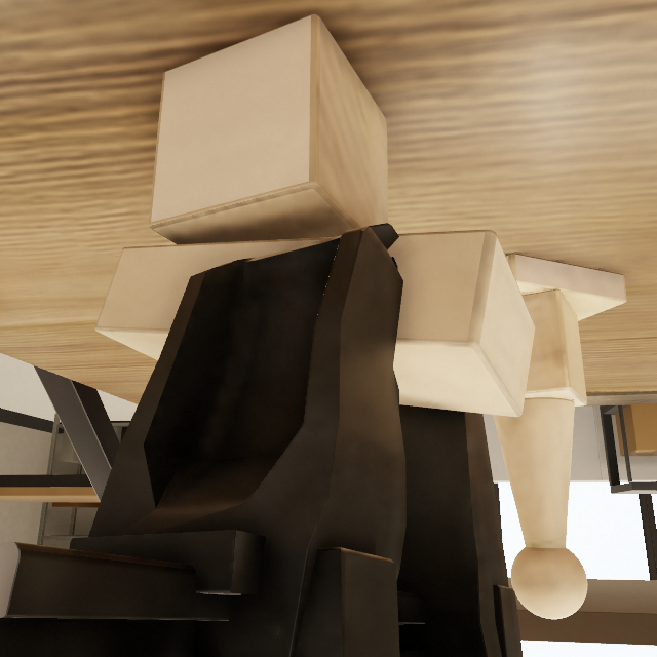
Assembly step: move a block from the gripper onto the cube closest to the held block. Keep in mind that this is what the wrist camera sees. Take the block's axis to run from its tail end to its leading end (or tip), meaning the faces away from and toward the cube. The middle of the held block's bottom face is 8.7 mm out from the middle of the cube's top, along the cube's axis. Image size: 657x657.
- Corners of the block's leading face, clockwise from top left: (120,246), (494,227), (540,327), (225,317)
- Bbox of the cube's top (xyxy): [142, 183, 392, 288]
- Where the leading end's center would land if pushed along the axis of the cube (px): (322,233)
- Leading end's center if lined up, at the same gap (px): (273,295)
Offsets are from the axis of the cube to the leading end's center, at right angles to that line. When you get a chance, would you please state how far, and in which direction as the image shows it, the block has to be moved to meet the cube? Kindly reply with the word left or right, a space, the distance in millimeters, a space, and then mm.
left 8 mm
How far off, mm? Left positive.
-8 mm
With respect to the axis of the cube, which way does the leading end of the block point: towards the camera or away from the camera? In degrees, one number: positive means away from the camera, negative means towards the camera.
1
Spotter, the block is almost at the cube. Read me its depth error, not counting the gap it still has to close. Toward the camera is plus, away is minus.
+5 mm
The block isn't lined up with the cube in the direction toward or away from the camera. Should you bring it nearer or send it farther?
Farther
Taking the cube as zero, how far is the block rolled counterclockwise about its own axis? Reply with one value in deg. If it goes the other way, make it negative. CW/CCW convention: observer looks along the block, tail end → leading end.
2
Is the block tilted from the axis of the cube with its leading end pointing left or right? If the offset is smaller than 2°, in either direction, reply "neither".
Right
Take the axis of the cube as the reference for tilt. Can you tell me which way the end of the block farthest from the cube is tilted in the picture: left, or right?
Left
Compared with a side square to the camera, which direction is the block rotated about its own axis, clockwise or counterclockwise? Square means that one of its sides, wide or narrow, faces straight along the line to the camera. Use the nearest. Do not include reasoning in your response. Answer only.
Counterclockwise
